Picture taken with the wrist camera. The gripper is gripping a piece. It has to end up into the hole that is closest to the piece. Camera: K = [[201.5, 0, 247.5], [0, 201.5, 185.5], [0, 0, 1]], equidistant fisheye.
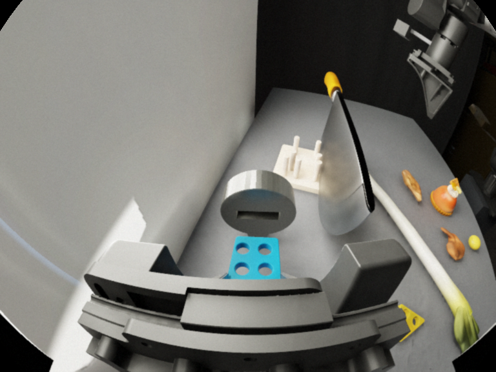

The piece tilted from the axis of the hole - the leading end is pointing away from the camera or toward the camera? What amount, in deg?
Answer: 5.2° away
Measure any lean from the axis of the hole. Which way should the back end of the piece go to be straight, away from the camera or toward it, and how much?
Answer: Away from the camera, 5.2 degrees.
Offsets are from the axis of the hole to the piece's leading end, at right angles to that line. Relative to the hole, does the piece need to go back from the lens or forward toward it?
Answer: Back from the lens, 2.7 mm.
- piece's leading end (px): [256, 239]
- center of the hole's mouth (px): [258, 215]
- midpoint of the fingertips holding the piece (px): [252, 277]
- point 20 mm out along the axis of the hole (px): [257, 232]
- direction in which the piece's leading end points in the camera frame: [0.06, -0.64, 0.77]
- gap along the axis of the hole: 29.5 mm
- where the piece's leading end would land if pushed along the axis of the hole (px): [257, 213]
